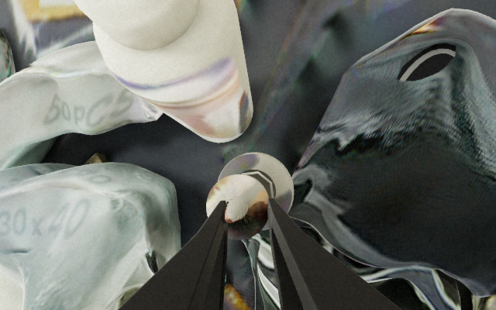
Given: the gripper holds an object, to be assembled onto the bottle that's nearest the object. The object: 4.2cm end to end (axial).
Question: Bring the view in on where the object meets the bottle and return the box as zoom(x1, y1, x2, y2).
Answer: zoom(200, 150, 300, 250)
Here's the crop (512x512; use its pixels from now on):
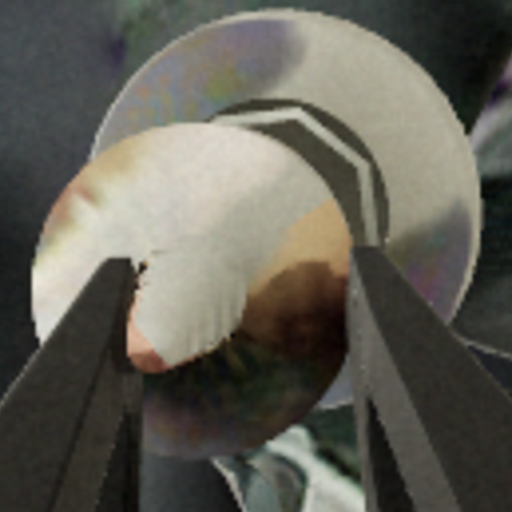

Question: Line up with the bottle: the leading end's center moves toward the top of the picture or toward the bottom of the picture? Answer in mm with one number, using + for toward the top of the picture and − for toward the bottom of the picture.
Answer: 5.5

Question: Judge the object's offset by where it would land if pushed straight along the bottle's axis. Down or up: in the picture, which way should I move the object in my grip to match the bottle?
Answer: up
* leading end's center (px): (206, 271)
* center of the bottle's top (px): (267, 219)
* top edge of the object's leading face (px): (206, 122)
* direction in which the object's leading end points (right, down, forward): [0.07, 0.09, 0.99]

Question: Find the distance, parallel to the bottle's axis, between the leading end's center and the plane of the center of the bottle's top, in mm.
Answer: Can't tell exactly from nearly end-on: about 10 to 25 mm. A side view would help.
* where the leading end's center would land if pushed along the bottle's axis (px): (216, 260)
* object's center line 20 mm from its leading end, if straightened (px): (183, 294)
